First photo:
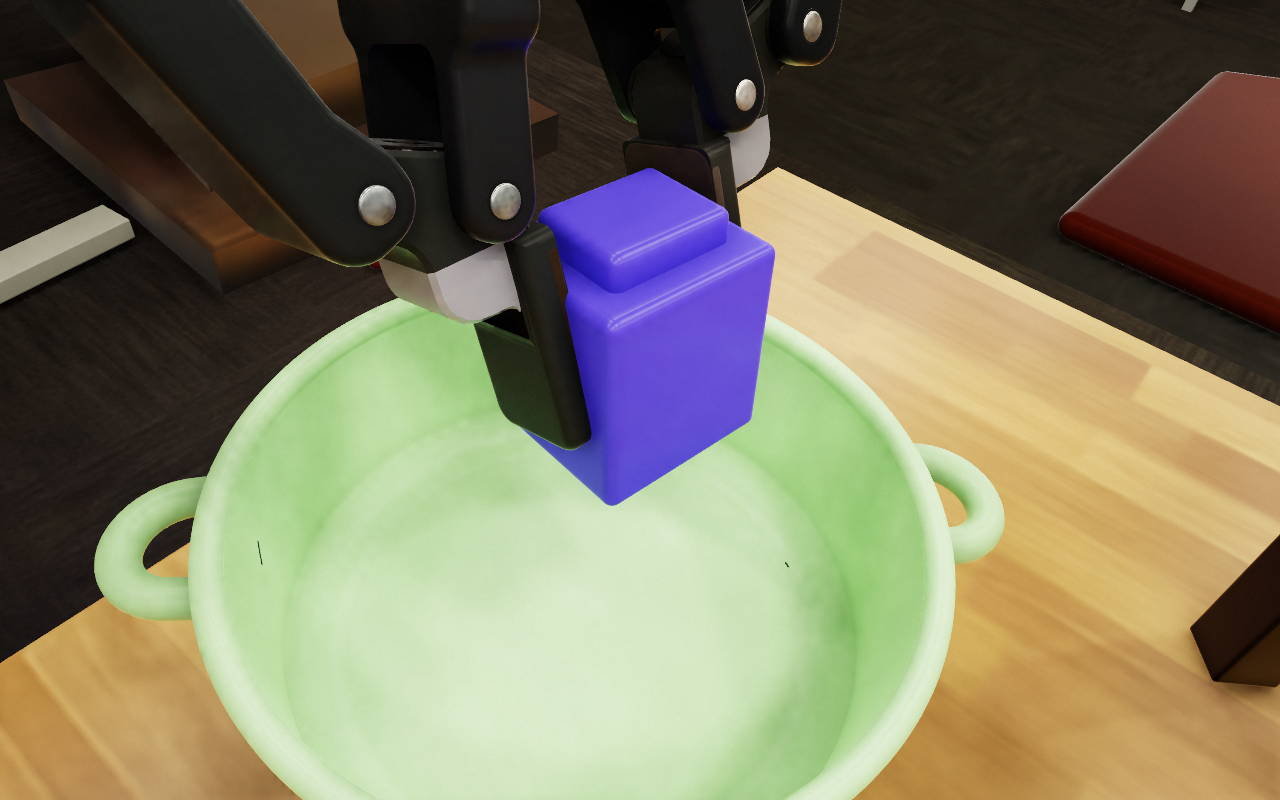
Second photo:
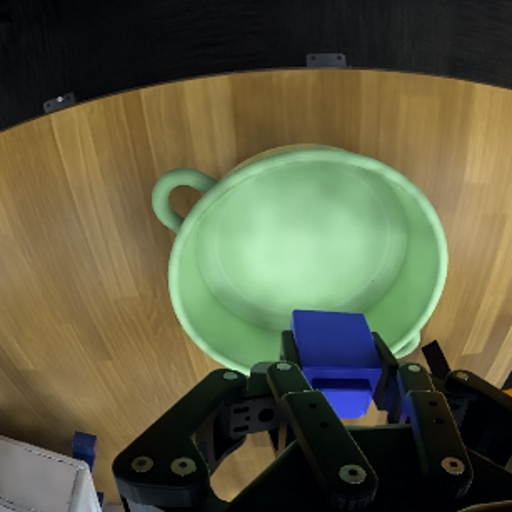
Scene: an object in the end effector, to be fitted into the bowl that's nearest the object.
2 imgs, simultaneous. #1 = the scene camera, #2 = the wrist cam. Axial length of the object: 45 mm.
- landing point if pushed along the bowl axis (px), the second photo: (316, 305)
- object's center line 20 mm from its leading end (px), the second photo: (329, 363)
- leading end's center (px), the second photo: (323, 335)
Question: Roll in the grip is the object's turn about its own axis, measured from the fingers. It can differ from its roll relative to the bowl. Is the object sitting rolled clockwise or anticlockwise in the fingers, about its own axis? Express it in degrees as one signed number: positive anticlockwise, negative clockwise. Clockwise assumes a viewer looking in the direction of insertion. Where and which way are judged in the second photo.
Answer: -2.7
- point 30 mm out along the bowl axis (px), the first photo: (595, 383)
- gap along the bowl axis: 24.2 mm
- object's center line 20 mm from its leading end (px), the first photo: (631, 336)
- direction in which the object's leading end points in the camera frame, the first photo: [-0.03, 0.75, 0.66]
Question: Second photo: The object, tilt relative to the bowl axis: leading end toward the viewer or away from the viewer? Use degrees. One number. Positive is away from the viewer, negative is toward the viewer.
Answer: 4.9
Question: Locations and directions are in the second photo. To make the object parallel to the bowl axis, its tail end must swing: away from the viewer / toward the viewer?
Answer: away
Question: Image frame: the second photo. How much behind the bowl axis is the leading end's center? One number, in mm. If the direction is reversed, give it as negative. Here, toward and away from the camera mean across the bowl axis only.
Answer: 7.5
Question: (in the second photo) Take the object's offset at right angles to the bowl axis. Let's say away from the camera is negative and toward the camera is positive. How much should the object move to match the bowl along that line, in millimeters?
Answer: +7.5 mm
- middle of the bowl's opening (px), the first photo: (587, 486)
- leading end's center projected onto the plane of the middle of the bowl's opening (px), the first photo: (619, 500)
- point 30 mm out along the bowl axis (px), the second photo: (321, 333)
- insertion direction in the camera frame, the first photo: [-0.09, 0.71, 0.70]
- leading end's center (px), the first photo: (629, 419)
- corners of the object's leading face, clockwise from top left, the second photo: (292, 307), (364, 312), (349, 360), (284, 357)
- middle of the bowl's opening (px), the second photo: (313, 294)
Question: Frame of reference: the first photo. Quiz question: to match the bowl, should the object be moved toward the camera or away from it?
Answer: Away from it
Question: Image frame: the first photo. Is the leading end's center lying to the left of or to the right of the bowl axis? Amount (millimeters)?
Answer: right, 7.0 mm
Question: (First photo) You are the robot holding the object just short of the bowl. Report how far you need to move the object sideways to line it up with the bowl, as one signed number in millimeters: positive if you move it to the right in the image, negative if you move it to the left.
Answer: -7.0 mm
